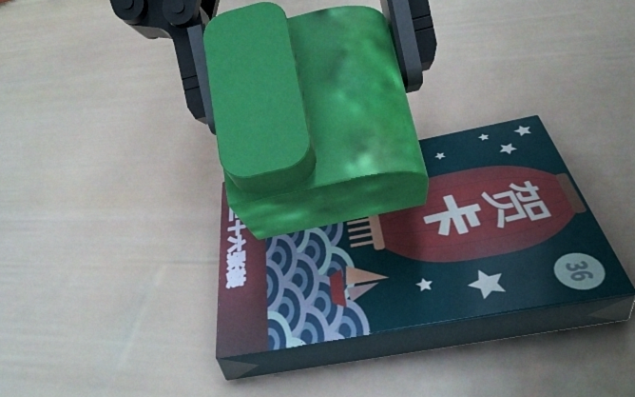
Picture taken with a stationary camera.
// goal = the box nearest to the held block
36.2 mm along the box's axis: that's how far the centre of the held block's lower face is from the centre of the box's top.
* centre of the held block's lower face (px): x=324, y=146
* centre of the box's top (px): x=389, y=226
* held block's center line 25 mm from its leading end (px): x=315, y=115
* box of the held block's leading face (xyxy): [235, 57, 426, 240]
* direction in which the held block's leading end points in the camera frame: [0.21, 0.29, 0.93]
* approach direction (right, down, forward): [0.25, 0.64, 0.72]
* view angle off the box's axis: 41°
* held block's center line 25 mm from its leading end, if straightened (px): x=311, y=93
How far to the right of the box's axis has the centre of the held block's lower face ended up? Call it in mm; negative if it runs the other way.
-19
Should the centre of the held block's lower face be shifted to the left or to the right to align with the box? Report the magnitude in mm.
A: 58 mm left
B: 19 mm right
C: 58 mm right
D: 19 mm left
B
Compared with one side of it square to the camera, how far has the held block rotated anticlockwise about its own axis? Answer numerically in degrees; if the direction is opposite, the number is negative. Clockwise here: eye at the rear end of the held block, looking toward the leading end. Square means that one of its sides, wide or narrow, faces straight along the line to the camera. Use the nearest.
-4
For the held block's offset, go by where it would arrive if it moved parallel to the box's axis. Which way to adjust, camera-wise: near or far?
Near.
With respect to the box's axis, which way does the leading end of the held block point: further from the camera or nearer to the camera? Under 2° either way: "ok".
further
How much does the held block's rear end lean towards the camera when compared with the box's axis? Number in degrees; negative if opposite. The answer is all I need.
+24
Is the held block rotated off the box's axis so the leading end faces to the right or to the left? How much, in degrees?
0°
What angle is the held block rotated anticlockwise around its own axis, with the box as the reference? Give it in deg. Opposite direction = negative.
+1
